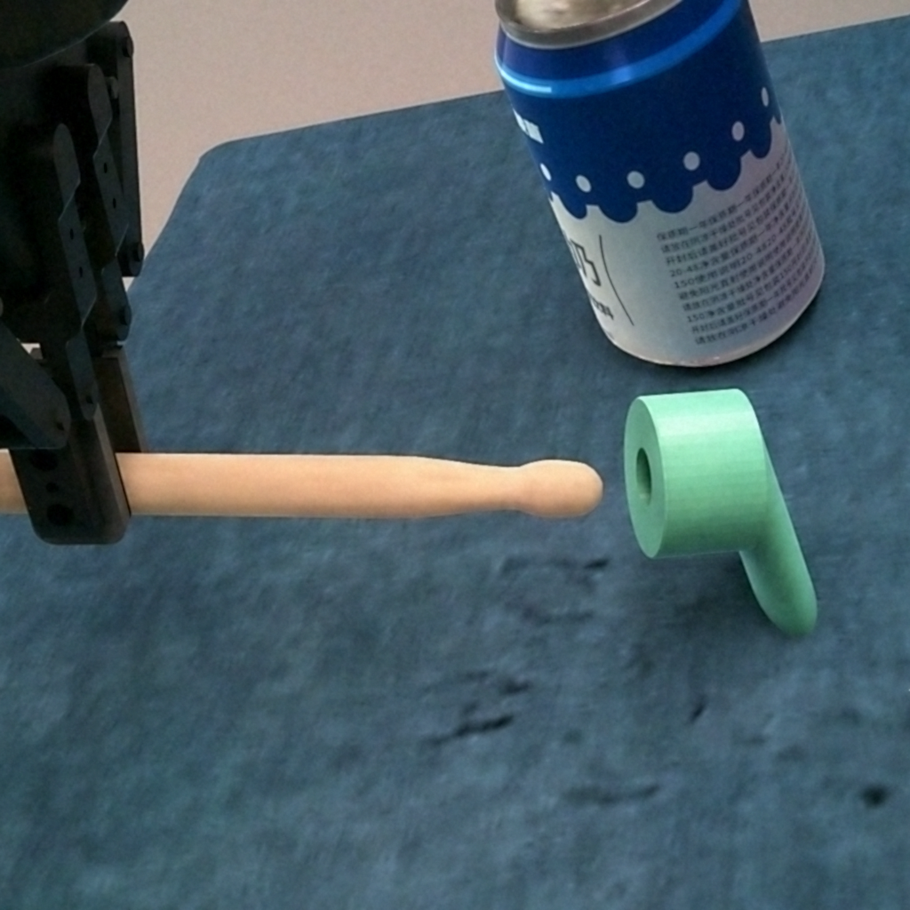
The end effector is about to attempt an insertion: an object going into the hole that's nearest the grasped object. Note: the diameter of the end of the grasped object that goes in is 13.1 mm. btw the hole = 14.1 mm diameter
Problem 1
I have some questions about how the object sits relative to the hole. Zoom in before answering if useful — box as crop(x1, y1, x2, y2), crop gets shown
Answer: crop(380, 280, 760, 660)
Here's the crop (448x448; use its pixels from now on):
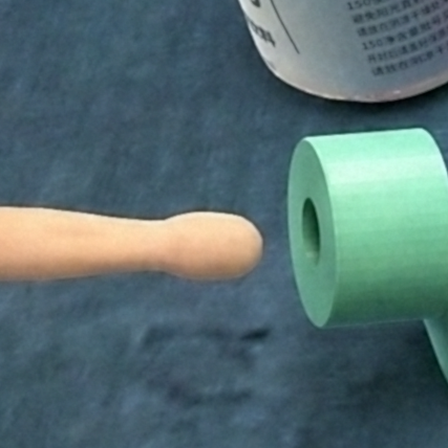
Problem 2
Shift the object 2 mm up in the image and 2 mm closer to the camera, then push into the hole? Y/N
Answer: No. Swing the object's tail end 6 degrees down in the image and 15 degrees closer to the camera, pivoting on its leading end. Then make that move, and slide it straight in.
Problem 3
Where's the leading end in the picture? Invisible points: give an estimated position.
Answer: (261, 247)
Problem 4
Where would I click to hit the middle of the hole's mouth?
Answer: (311, 233)
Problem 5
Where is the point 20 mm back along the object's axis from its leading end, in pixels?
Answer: (159, 245)
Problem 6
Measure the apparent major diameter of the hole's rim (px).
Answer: 72
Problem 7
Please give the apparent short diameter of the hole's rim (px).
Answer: 18
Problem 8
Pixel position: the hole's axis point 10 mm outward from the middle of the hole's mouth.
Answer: (260, 237)
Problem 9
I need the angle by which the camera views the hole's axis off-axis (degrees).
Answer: 76
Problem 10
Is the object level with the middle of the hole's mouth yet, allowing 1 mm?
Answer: no
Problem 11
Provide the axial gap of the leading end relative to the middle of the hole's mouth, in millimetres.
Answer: 10
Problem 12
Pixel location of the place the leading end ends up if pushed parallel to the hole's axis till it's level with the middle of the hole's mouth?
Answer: (309, 242)
